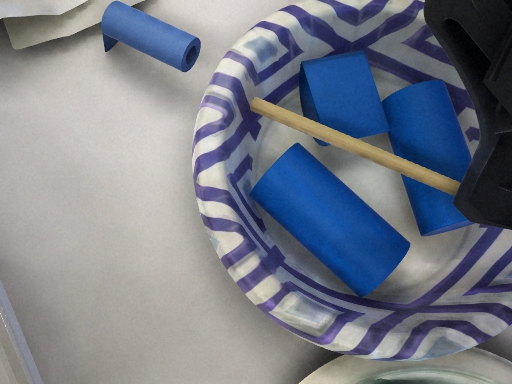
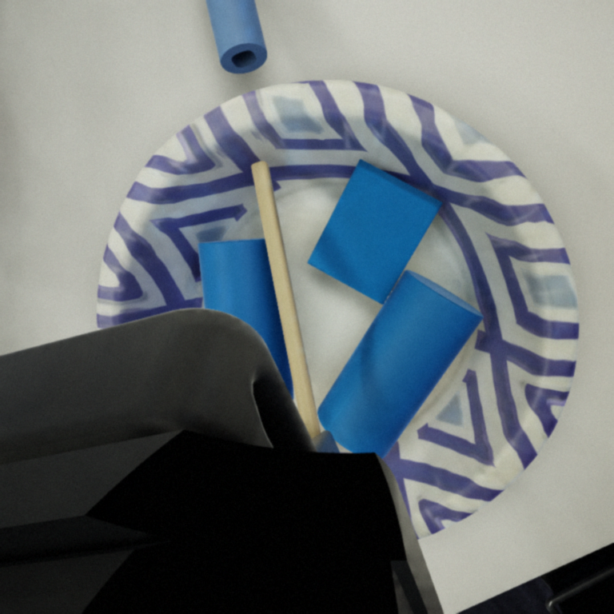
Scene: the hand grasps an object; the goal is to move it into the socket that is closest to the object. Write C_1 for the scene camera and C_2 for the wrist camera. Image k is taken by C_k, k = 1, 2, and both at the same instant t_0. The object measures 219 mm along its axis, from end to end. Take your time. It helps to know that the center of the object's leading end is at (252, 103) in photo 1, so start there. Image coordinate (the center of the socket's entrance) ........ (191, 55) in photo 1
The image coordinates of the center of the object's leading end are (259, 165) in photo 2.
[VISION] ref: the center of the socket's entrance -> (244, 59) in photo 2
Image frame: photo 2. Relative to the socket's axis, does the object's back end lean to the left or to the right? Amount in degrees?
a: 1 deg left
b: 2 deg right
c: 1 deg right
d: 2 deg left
d
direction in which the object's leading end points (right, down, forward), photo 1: [-0.86, -0.41, 0.31]
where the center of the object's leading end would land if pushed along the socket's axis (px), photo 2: (238, 74)
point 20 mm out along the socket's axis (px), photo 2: (258, 120)
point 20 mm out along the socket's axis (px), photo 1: (233, 75)
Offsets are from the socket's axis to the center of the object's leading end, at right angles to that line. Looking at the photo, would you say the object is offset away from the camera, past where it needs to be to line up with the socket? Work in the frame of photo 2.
Yes
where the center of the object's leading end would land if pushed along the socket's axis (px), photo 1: (187, 71)
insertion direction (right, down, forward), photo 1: [-0.87, -0.45, 0.20]
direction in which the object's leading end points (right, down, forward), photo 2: [-0.19, -0.97, 0.17]
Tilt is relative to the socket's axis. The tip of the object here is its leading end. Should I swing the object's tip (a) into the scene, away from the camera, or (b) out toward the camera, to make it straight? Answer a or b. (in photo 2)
b
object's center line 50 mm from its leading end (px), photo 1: (367, 151)
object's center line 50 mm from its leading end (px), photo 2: (288, 316)
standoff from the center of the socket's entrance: 31.1 mm
